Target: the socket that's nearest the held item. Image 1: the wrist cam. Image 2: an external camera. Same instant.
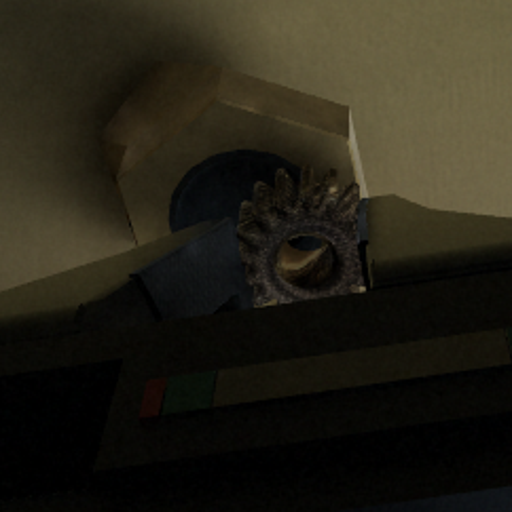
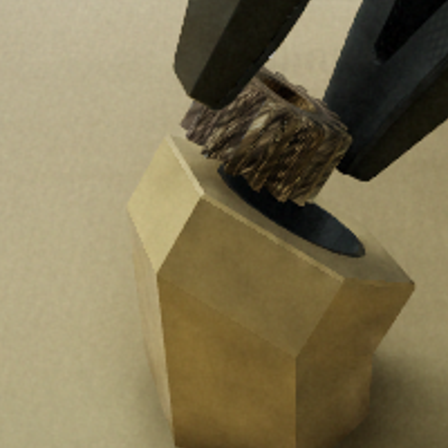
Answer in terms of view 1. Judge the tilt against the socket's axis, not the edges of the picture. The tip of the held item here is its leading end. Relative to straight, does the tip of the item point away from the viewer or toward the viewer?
away
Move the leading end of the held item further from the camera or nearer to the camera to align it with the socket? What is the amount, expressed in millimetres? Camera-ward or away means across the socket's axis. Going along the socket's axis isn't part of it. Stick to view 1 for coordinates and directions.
1.3 mm further
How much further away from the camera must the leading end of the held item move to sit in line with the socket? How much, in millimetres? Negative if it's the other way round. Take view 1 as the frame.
1.3
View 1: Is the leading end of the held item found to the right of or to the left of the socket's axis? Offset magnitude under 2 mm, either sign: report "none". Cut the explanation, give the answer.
right
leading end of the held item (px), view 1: [307, 228]
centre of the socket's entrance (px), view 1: [247, 219]
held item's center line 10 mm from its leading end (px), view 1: [305, 257]
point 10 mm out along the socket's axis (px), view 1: [243, 252]
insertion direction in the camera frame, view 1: [-0.04, -0.45, 0.89]
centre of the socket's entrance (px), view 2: [292, 209]
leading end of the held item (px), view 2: [248, 160]
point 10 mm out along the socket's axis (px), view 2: [328, 148]
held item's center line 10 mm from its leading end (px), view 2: [286, 98]
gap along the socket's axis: 3.4 mm
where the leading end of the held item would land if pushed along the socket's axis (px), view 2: [236, 181]
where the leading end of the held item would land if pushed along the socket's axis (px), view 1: [307, 217]
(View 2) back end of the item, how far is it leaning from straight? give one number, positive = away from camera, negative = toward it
-4°
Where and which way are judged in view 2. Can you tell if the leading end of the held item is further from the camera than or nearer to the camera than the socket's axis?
nearer
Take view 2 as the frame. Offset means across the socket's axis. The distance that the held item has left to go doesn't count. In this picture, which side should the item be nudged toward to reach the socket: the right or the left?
It should be nudged toward the right.
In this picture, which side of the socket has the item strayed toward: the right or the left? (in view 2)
It has strayed toward the left.
